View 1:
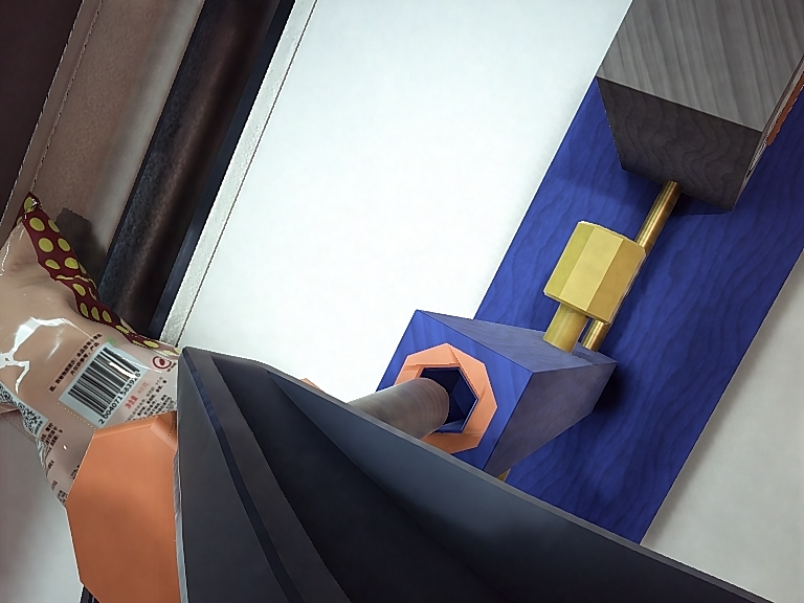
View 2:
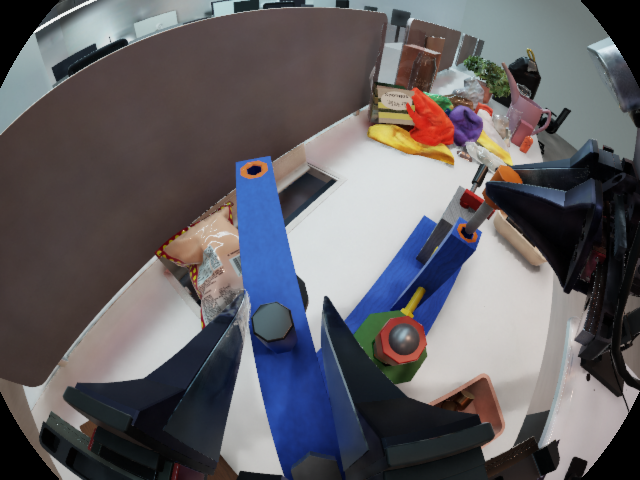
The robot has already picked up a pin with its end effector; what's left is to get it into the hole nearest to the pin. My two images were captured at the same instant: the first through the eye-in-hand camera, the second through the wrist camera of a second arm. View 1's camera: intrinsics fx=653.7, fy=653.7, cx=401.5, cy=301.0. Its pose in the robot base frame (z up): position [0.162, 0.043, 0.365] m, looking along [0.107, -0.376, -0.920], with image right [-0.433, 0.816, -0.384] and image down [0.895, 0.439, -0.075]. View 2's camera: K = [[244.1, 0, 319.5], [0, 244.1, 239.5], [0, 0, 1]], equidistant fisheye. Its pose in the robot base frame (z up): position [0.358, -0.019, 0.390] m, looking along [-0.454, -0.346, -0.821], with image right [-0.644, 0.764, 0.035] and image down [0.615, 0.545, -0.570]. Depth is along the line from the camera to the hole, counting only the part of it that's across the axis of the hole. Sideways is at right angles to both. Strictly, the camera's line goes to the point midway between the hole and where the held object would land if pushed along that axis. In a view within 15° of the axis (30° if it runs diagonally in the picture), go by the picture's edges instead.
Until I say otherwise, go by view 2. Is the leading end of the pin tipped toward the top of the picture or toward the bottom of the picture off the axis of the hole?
Up
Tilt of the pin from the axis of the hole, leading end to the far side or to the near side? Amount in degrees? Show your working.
Leading end at (468, 231)
50 mm back along its center line: (497, 194)
If it were straight, that would be at (497, 189)
The difference has a component of 3.5 px to the near side
At about 0.63 px/mm, that's 3.5 / 0.63 = 5.6 mm
Its back end leans asin(5.6 / 50) = 6° that way, so its leading end points to the far side
Final answer: Far side, 6 degrees
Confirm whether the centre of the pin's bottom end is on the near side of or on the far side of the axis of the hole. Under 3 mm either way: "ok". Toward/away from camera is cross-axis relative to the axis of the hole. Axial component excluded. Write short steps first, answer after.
View 2: leading end at (468, 231), hole at (467, 232)
View 1: leading end at (433, 400), hole at (441, 399)
Let g be the gap along the axis, d the offset away from view 2's camera, and s the offset downward in view 2
s ≈ -0.7 mm
In view 2 it looks 1.4 mm out along the axis: 0.77 g + 0.64 d = 1.4
In view 1 it looks 1.5 mm out along the axis: 0.33 g - 0.72 d - 0.61 s = 1.5
Solving: g = 2.2 mm, d = -0.5 mm
Final answer: ok
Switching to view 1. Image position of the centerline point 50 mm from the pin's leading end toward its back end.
(273, 473)
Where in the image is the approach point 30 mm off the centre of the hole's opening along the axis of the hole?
(374, 412)
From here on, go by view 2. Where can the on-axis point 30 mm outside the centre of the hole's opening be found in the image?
(484, 210)
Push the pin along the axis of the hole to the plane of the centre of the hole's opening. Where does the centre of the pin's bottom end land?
(466, 232)
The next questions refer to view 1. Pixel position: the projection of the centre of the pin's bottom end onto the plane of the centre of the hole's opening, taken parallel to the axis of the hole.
(437, 399)
